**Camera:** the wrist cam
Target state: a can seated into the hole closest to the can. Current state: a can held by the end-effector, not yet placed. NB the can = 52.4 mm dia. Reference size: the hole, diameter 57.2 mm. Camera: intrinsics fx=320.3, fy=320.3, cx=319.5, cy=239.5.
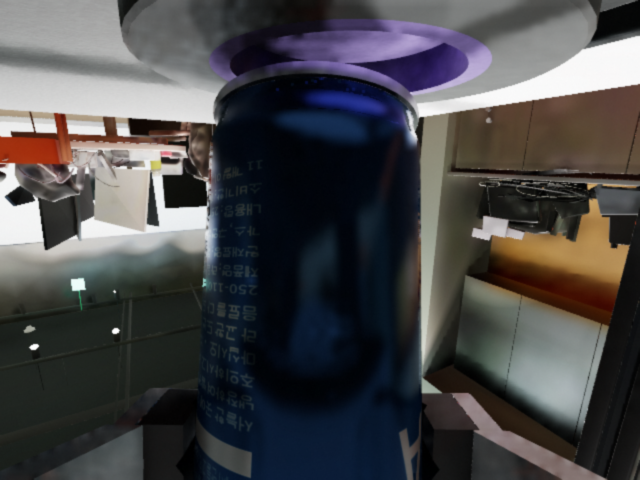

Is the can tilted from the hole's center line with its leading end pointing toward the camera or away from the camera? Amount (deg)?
Away, 18°
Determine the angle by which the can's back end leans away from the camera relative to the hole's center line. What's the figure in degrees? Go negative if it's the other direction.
-18
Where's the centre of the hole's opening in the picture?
(346, 75)
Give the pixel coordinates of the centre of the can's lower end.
(316, 122)
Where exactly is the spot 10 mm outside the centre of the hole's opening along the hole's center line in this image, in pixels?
(344, 117)
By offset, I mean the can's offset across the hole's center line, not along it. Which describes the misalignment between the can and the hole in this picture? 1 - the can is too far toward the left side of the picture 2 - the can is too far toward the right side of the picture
1
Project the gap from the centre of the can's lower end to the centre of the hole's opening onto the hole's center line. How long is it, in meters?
0.0113 m
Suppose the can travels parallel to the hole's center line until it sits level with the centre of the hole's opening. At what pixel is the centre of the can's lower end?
(316, 75)
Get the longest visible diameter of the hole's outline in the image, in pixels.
239 px
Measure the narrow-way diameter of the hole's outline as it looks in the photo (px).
66 px
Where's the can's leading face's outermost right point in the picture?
(415, 122)
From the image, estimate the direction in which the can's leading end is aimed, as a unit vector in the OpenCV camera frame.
[0.02, -1.00, 0.08]
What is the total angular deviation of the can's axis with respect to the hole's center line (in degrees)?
18°
